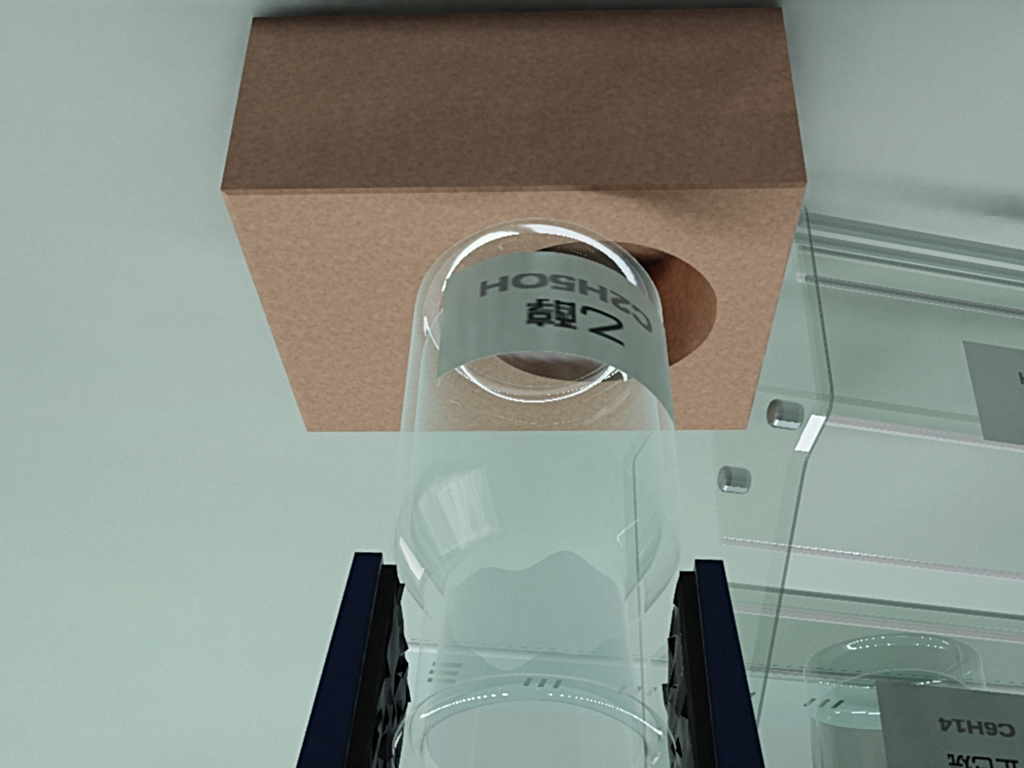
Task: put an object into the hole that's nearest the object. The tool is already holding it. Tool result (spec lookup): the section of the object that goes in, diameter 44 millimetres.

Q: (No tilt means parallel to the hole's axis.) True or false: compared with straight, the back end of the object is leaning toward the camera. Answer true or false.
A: true
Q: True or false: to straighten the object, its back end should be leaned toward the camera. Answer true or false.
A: false
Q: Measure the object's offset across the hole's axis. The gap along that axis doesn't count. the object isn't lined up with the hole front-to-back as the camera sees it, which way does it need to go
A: back, away from the camera
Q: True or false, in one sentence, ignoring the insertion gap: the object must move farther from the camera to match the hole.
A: True, it must move farther from the camera.
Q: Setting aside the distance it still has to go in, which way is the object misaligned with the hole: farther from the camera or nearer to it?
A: Nearer
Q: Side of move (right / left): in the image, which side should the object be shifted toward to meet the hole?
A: Right
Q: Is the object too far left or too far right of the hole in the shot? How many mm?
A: Left, 10.5 mm
